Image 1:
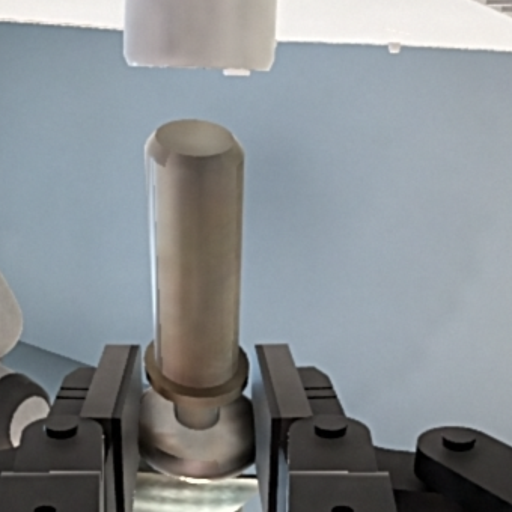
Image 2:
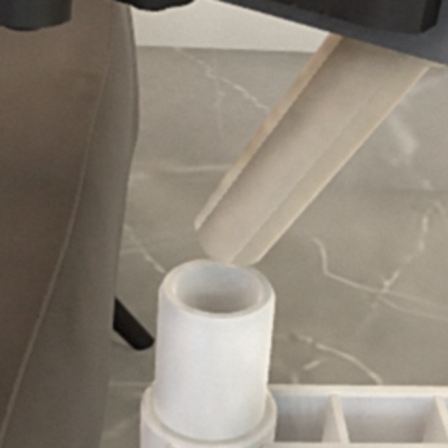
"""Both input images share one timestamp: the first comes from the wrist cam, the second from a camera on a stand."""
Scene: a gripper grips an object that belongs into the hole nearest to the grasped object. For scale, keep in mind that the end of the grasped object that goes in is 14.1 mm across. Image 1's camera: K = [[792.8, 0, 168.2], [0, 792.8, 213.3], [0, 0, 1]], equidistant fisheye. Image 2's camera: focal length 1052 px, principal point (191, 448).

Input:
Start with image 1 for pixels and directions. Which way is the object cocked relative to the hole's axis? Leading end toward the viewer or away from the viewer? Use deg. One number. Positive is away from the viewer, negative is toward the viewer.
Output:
-29
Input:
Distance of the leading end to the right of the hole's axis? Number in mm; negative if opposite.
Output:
0
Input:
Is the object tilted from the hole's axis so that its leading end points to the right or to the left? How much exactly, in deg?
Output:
0°
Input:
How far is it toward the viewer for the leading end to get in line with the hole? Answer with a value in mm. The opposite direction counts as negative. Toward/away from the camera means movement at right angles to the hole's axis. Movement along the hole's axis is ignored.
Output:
0
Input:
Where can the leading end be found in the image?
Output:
(194, 135)
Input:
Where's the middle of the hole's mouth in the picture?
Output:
(198, 67)
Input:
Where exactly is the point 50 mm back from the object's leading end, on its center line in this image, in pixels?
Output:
(187, 372)
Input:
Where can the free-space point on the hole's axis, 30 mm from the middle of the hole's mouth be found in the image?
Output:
(190, 284)
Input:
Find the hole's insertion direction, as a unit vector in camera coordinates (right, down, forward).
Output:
[0.03, -0.98, -0.18]
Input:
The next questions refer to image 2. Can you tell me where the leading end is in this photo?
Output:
(222, 241)
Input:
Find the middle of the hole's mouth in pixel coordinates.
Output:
(217, 287)
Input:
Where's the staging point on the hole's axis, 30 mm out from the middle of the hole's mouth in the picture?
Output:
(229, 120)
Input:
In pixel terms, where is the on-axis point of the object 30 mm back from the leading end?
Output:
(319, 113)
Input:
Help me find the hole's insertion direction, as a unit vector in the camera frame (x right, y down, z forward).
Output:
[-0.04, 0.75, 0.66]
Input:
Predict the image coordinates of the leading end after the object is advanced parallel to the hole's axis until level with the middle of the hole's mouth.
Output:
(219, 288)
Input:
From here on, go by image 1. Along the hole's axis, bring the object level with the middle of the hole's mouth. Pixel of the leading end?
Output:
(197, 67)
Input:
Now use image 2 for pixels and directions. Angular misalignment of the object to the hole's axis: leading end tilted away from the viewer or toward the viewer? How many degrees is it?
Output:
away, 16°
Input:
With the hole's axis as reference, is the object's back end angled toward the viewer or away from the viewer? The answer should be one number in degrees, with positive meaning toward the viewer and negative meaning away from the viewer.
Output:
16
